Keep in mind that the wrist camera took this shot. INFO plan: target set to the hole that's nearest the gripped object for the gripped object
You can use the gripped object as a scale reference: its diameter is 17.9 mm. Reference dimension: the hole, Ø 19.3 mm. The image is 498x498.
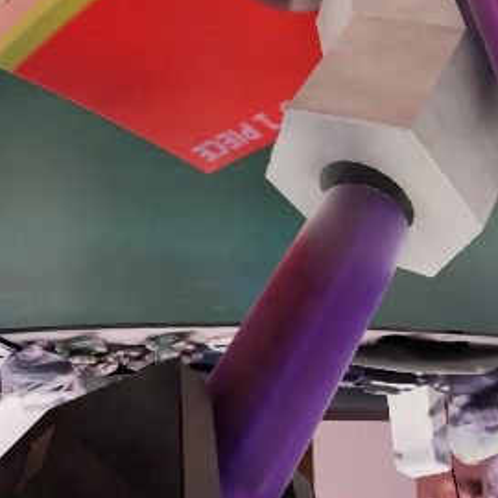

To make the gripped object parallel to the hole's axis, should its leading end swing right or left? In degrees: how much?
Right, 1 degree
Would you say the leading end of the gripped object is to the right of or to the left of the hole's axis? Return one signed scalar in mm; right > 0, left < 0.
1.7
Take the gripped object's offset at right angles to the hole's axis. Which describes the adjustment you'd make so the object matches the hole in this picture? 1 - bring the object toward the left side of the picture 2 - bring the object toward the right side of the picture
1
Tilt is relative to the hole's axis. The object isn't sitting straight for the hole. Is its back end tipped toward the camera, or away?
Toward
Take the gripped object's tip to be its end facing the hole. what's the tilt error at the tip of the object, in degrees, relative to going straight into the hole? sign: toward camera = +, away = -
-12°
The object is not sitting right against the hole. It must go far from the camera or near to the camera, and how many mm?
Near to the camera, by 1.8 mm.
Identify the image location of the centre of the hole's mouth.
(366, 198)
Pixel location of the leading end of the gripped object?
(365, 219)
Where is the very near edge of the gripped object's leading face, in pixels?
(382, 189)
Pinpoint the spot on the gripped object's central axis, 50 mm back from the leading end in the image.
(248, 428)
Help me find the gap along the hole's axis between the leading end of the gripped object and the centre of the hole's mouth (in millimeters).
3.1 mm
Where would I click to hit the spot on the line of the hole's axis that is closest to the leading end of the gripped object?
(359, 210)
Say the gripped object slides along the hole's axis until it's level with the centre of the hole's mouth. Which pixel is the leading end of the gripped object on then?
(371, 208)
